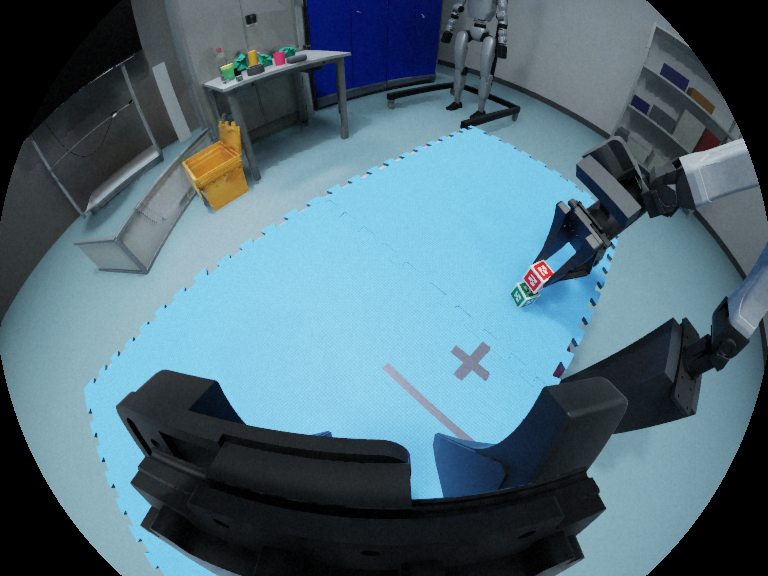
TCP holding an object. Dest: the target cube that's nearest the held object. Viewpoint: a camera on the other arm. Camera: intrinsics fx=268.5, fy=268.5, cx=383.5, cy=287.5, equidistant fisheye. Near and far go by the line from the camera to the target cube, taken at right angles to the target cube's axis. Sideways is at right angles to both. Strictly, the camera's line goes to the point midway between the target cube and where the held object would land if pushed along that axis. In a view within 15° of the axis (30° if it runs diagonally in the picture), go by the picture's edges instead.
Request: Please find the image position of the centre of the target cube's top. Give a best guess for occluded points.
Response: (528, 288)
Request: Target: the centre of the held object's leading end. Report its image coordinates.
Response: (534, 282)
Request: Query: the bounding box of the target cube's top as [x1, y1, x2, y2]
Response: [516, 278, 540, 300]
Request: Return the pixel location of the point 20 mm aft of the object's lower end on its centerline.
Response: (539, 275)
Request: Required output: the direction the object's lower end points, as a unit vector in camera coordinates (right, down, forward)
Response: [0.00, 0.52, 0.85]
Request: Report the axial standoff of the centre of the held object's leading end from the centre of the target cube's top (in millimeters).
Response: 17.8
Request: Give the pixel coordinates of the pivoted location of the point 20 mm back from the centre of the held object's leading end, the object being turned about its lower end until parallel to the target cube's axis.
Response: (539, 275)
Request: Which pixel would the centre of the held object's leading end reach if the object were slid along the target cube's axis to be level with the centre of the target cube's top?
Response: (529, 288)
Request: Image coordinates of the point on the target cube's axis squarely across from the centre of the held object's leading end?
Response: (533, 283)
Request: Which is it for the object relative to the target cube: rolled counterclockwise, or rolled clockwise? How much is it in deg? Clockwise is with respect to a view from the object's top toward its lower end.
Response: 9° counterclockwise
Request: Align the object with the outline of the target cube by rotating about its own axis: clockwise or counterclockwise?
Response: clockwise
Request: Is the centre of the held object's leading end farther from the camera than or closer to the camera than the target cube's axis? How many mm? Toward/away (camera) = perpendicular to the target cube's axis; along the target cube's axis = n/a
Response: Hard to tell from this view: probably between 0.0 mm and 10.0 mm farther. I'd look again from closer, or from another side.
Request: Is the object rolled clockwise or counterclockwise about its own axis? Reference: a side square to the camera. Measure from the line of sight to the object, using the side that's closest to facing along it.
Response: clockwise
